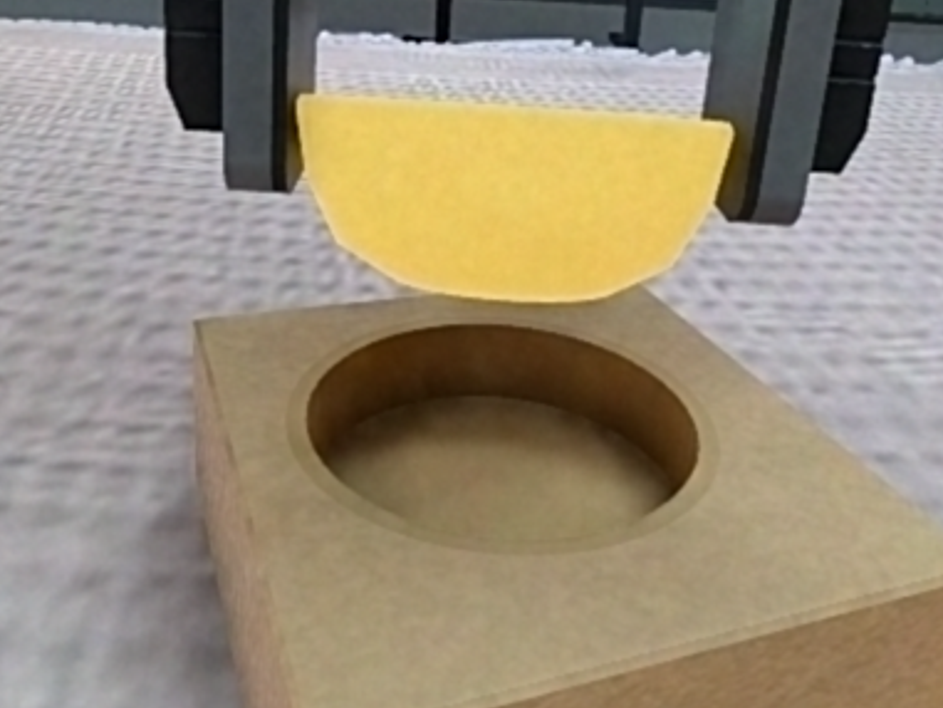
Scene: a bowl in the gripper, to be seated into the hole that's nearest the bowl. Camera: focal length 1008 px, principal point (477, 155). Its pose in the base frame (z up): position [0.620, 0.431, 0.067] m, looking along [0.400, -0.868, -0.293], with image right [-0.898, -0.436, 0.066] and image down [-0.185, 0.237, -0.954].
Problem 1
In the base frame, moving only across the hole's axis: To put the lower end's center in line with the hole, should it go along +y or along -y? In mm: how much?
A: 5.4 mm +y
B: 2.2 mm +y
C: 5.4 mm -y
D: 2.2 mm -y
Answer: D
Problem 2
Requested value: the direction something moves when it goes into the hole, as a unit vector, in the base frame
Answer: [0.00, 0.00, -1.00]
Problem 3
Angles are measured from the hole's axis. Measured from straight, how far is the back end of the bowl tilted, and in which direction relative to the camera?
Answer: 15°, away from the camera
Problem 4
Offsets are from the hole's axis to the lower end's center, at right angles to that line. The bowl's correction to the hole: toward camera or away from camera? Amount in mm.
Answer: Away from camera, 1.8 mm.
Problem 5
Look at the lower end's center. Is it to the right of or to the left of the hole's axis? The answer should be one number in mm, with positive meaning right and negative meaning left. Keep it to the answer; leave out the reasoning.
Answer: -1.4
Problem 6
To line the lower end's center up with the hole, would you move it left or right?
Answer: Right
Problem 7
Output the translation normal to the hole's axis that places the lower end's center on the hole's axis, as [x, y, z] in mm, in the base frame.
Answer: [-0.6, -2.2, 0.0]
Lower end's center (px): (501, 280)
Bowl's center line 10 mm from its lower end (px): (507, 194)
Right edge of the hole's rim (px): (697, 430)
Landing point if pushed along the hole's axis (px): (490, 419)
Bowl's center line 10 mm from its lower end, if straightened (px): (507, 199)
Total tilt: 15 degrees
